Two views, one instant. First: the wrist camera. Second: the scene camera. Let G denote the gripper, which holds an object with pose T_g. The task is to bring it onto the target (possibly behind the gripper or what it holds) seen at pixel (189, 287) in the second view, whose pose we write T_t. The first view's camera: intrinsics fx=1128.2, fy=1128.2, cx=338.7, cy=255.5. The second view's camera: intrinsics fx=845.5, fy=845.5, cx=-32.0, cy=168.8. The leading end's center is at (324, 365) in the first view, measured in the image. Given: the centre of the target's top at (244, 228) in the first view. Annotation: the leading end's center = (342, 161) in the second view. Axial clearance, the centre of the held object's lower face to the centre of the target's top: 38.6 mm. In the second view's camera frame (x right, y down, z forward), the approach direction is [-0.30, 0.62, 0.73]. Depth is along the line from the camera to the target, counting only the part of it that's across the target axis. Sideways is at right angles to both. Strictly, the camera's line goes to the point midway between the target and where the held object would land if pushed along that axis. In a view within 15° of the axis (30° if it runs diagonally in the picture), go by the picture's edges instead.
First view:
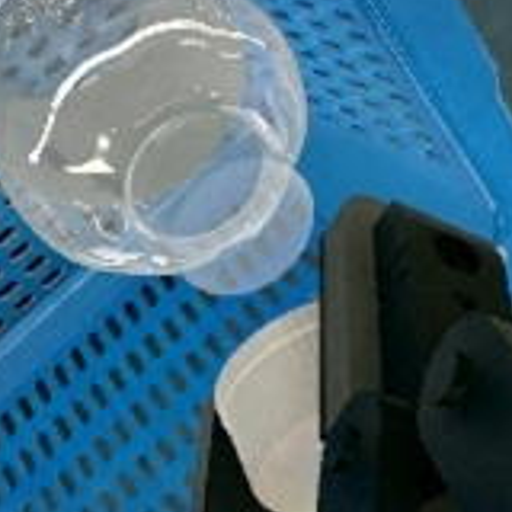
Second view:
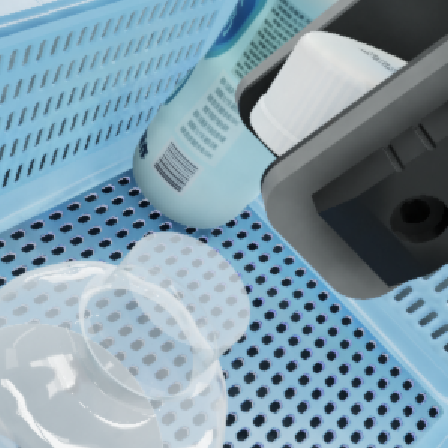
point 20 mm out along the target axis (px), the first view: (298, 289)
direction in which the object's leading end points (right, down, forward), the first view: [-0.35, -0.73, 0.58]
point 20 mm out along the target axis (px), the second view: (247, 225)
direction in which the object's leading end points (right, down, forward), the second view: [-0.34, 0.82, 0.46]
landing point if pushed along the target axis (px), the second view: (213, 291)
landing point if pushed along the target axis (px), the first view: (215, 234)
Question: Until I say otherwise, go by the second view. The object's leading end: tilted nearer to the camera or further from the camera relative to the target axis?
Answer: nearer
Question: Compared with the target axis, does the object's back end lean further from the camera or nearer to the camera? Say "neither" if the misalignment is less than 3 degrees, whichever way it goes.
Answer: further
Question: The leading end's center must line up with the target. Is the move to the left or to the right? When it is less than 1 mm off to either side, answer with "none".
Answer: left
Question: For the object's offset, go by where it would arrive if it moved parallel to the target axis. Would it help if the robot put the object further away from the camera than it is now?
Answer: No
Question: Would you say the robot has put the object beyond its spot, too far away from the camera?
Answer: Yes
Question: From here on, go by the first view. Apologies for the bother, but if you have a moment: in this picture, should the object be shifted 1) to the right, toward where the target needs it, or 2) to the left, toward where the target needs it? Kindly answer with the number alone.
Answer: 1
